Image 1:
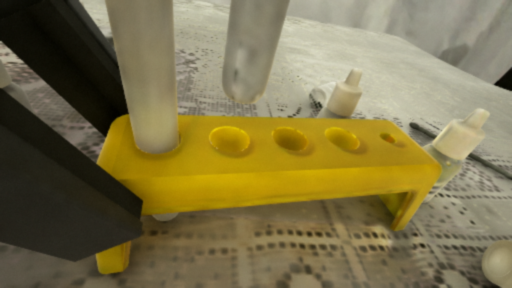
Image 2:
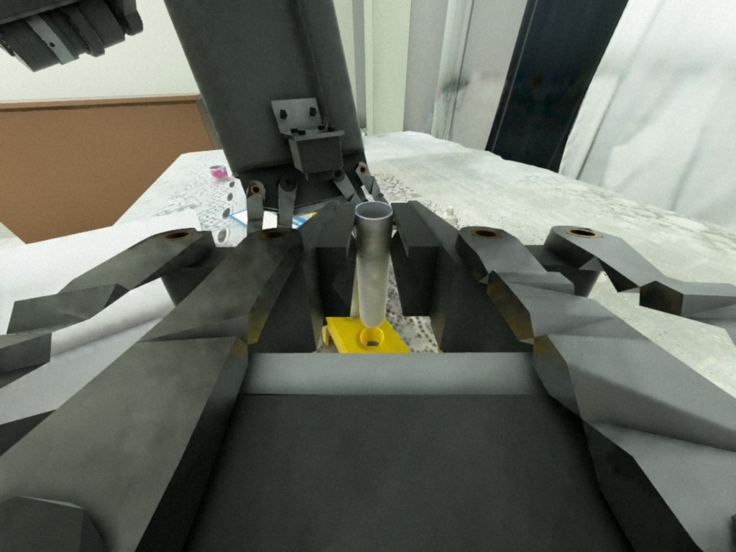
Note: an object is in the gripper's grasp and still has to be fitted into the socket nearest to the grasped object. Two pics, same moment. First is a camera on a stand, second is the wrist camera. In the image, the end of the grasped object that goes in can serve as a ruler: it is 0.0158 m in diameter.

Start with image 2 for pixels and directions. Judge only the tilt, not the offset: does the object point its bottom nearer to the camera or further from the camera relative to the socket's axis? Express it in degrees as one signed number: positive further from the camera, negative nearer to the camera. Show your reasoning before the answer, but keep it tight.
If it were straight, the object would be seen about 39° from end-on
It's seen about 37° from end-on
Its upper end leans 39 - 37 = 2° nearer to the camera, so its bottom points further from the camera
Answer: 2

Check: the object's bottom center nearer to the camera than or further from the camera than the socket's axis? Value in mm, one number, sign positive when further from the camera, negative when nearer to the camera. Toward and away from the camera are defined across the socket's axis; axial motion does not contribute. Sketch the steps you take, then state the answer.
Image 2: bottom at [372, 320], socket at [371, 336]
Image 1: bottom at [241, 96], socket at [229, 138]
Let g be the gap along the axis, d the offset away from image 2's camera, and s the offset to the right in image 2
s ≈ 0.6 mm
In image 2 it looks 9.6 mm out along the axis: 0.57 g + 0.82 d = 9.6
In image 1 it looks 2.1 mm across the axis (right is positive): -0.97 d + 0.26 s = 2.1
Solving: g = 19.7 mm, d = -2.0 mm
Answer: -2.0
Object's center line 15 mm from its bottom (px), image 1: [249, 55]
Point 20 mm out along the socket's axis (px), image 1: [235, 95]
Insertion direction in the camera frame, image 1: [-0.18, 0.76, 0.62]
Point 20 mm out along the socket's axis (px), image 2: [371, 317]
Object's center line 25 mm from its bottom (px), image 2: [372, 293]
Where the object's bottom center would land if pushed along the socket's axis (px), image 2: [372, 338]
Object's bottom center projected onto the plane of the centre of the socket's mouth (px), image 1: [235, 139]
